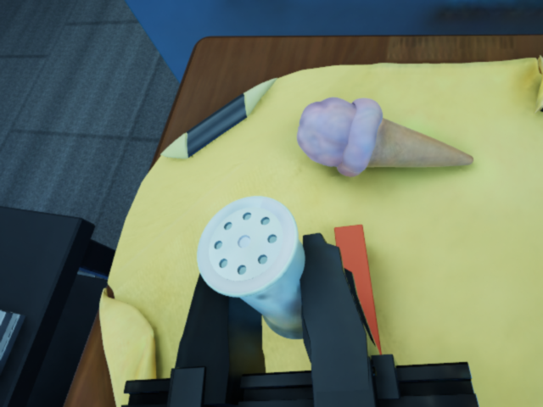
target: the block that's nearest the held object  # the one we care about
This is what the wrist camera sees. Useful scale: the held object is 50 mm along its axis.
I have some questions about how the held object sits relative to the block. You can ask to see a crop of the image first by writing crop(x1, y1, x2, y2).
crop(160, 107, 460, 407)
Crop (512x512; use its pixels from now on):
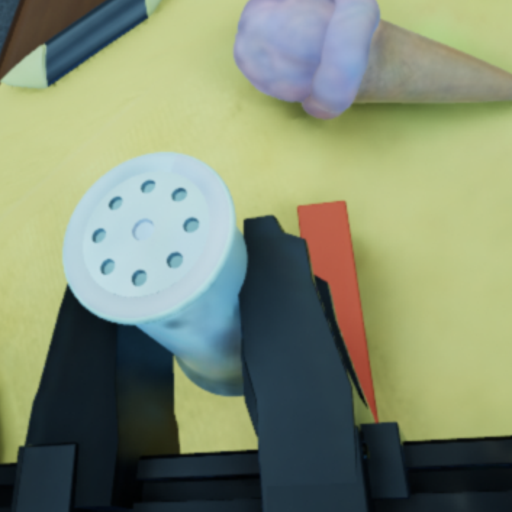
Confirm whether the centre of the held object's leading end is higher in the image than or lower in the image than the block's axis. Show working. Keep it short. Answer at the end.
Lower end at [236, 326], block at [342, 366]
Gap along the axis ≈ 30.5 mm
Pushed straight on, it lands at [255, 345]
Its miss has a component of 23.3 px toward the top of the picture
Scale that way ≈ 4.08 px/mm
Offset = 23.3 / 4.08 = 5.7 mm
Final answer: higher
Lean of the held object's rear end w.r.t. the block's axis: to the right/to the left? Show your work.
Lower end at [236, 326]
30 mm back along its center line: [187, 275]
If it were straight, that would be at [208, 299]
The difference has a component of 21.3 px to the left
At about 5.49 px/mm, that's 21.3 / 5.49 = 3.9 mm
Its rear end leans asin(3.9 / 30) = 7° that way, so its lower end points to the right
Final answer: left
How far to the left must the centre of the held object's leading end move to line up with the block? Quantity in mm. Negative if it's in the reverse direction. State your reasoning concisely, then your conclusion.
Lower end at [236, 326], block at [342, 366]
Gap along the axis ≈ 30.5 mm
Pushed straight on, it lands at [255, 345]
Its miss has a component of 85.3 px to the left
Scale that way ≈ 3.98 px/mm
Offset = 85.3 / 3.98 = 21.4 mm
Final answer: -21.4
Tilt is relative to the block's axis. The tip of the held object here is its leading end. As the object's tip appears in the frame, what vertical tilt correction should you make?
Tip tilted up
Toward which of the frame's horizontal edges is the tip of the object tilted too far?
Toward the bottom edge
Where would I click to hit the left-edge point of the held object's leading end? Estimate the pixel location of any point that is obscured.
[172, 331]
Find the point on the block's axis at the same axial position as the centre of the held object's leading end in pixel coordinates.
[339, 350]
